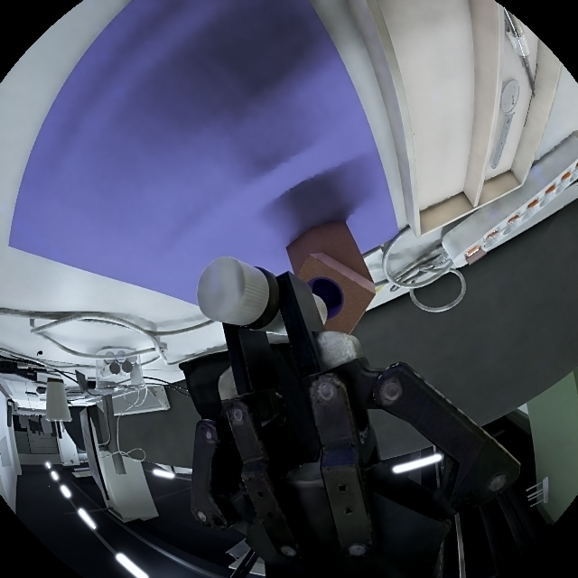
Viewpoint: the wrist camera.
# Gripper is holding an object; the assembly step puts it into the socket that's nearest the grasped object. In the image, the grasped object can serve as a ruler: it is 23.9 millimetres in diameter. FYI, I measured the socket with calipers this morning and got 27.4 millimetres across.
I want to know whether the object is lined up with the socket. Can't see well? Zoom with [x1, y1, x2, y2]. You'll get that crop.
[170, 230, 430, 490]
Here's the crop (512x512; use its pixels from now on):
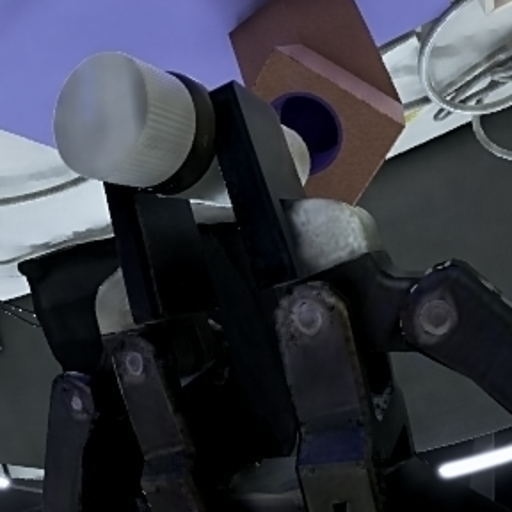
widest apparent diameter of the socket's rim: 78 px
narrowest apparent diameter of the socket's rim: 74 px
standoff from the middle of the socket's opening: 29.1 mm
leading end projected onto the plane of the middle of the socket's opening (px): [294, 144]
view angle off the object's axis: 22 deg
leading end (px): [274, 165]
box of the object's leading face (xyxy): [239, 127, 311, 204]
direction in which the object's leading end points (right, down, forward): [0.44, 0.20, 0.88]
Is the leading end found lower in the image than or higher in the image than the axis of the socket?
lower
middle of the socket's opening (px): [299, 134]
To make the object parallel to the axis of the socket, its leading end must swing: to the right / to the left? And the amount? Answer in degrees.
left, 8 deg
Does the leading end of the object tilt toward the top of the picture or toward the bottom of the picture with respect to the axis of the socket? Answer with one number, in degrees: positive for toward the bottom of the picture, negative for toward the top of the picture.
21
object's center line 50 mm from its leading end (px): [186, 140]
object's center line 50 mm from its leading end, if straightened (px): [213, 230]
